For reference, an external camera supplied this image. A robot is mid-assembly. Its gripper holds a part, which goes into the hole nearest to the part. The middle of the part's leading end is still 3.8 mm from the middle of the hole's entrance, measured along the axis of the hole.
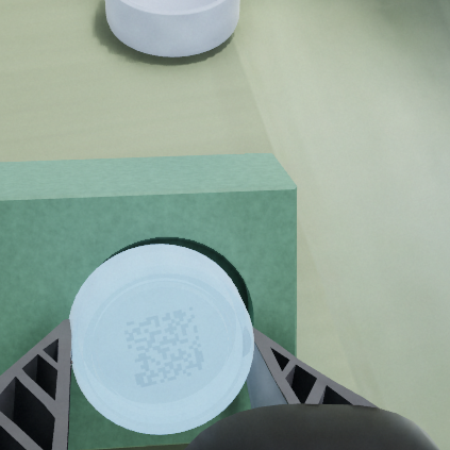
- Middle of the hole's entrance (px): [165, 323]
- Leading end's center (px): [157, 329]
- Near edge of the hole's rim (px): [144, 239]
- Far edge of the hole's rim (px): [185, 403]
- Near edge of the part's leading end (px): [136, 246]
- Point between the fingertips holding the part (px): [158, 333]
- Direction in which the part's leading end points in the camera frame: [-0.18, -0.27, 0.95]
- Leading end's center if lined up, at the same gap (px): [167, 329]
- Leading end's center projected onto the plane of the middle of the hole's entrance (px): [155, 322]
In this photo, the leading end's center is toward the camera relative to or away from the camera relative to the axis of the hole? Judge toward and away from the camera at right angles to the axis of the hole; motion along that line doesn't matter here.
Toward
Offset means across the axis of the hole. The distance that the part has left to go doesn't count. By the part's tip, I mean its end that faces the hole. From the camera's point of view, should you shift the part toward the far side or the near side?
The far side
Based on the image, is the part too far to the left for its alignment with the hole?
Yes
